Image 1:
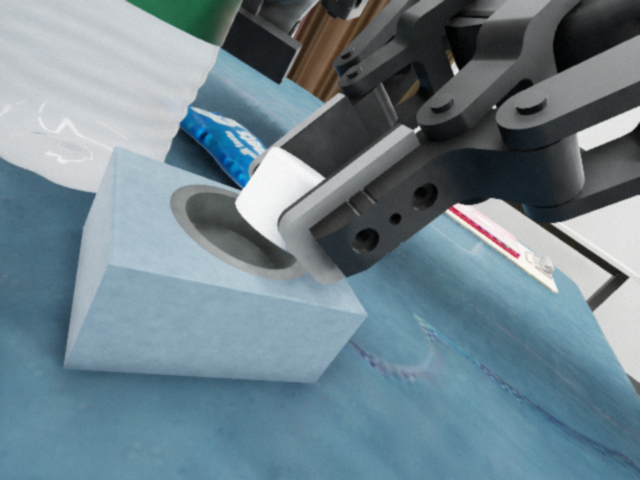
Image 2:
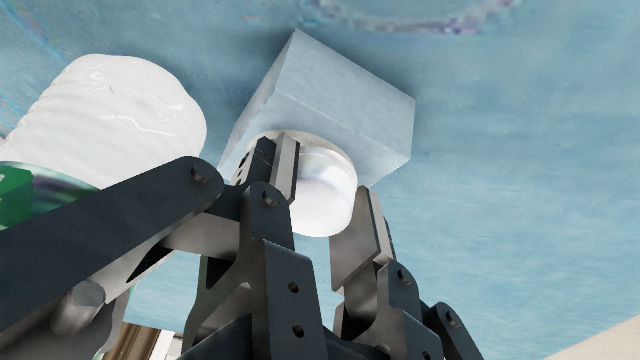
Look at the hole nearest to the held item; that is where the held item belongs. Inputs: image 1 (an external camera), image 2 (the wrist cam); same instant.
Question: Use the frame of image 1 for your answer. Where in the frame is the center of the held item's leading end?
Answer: (278, 232)
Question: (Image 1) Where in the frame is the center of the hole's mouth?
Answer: (245, 228)
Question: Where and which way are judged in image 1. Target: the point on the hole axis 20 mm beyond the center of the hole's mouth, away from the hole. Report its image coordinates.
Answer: (278, 169)
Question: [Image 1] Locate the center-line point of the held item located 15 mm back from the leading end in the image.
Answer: (311, 189)
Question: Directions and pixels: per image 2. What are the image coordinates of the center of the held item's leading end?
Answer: (318, 174)
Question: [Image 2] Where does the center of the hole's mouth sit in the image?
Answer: (300, 166)
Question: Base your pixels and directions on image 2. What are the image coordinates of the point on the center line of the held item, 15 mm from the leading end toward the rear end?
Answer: (310, 203)
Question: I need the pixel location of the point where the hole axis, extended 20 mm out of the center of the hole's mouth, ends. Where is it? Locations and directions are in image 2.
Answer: (288, 210)
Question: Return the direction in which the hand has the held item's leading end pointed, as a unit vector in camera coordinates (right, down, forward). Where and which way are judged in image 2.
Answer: [0.18, -0.71, 0.69]
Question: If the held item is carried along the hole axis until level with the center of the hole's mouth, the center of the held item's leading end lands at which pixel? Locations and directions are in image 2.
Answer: (320, 164)
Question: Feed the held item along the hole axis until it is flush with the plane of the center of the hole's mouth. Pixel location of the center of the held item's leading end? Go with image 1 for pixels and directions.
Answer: (270, 244)
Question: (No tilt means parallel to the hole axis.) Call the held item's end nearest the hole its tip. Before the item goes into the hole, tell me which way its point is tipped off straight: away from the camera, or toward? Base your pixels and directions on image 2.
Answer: Away
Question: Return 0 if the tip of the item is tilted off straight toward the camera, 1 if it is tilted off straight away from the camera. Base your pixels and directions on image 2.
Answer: 1
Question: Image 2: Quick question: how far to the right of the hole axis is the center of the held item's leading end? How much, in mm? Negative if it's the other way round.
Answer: 7.3
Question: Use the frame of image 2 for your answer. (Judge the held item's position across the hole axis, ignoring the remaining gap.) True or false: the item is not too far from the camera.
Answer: True
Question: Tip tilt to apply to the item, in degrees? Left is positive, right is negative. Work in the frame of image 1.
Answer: -6°
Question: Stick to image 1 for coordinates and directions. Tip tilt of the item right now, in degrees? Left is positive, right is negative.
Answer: +6°
